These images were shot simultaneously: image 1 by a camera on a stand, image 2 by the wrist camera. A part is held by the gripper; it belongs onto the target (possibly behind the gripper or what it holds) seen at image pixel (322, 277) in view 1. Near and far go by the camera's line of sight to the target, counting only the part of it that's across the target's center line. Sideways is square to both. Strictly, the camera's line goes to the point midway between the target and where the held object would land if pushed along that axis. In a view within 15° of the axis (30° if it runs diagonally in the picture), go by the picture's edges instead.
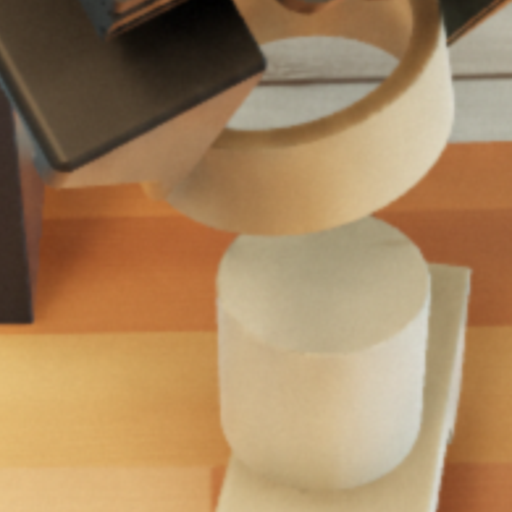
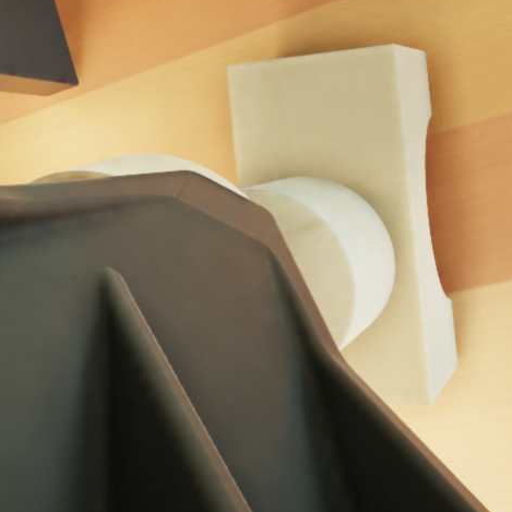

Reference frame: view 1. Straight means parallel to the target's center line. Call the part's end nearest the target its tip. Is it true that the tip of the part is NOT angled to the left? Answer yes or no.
yes

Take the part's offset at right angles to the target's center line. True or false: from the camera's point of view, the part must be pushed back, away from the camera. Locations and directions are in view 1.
False

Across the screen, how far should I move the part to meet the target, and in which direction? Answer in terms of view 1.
3.8 mm to the right

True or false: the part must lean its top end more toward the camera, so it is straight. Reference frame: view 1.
False
